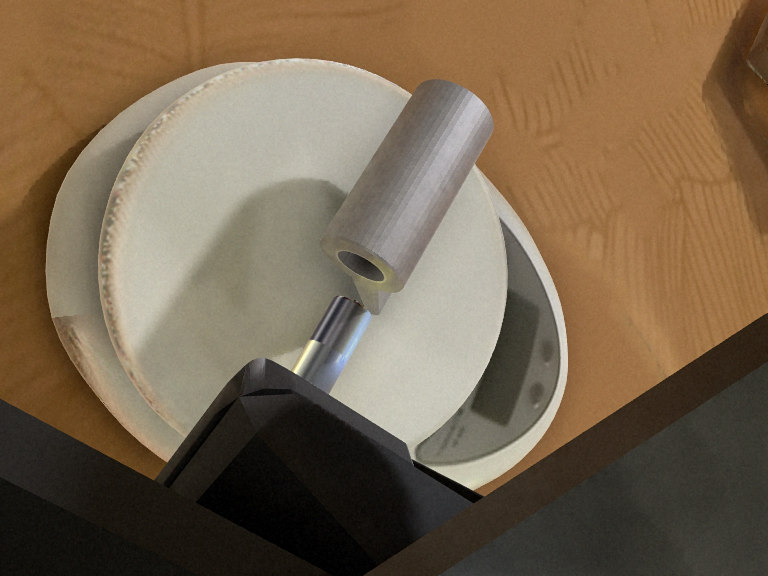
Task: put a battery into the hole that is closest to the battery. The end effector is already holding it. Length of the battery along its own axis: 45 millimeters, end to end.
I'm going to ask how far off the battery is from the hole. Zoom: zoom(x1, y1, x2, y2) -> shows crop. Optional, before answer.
zoom(240, 210, 440, 410)
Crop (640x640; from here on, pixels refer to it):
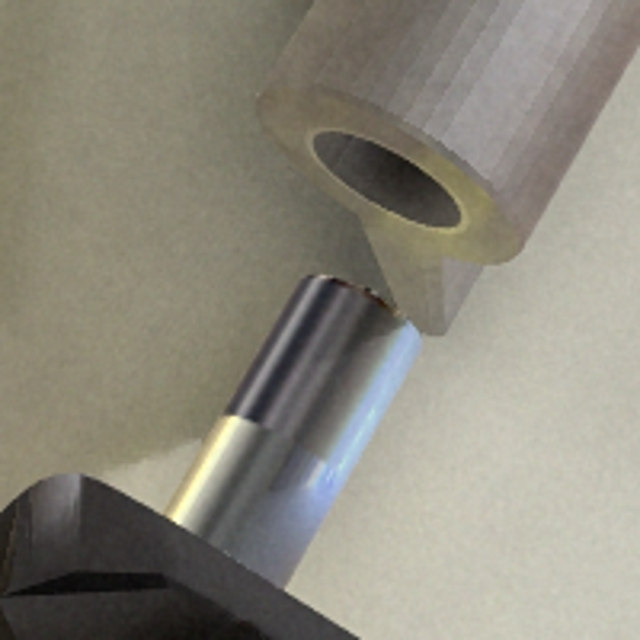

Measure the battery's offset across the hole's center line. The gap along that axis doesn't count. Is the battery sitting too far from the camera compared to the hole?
Yes

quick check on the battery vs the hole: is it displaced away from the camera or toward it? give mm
away from the camera, 8.2 mm
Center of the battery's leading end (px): [369, 295]
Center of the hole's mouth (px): [385, 179]
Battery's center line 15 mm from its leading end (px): [264, 477]
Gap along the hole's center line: 5.4 mm
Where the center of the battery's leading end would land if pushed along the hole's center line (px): [406, 233]
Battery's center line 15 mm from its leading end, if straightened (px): [261, 476]
